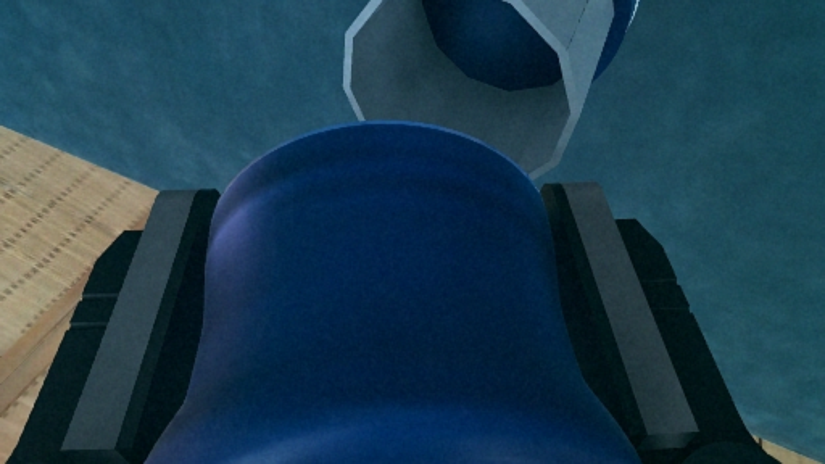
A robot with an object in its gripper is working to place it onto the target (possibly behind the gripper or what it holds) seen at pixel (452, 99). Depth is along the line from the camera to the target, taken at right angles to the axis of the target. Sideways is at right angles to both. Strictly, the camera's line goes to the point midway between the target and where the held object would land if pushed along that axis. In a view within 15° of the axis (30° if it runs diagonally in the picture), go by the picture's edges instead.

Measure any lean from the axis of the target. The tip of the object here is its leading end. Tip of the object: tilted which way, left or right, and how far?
24° to the left
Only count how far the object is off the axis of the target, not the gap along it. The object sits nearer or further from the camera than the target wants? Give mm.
Further, 7.3 mm.
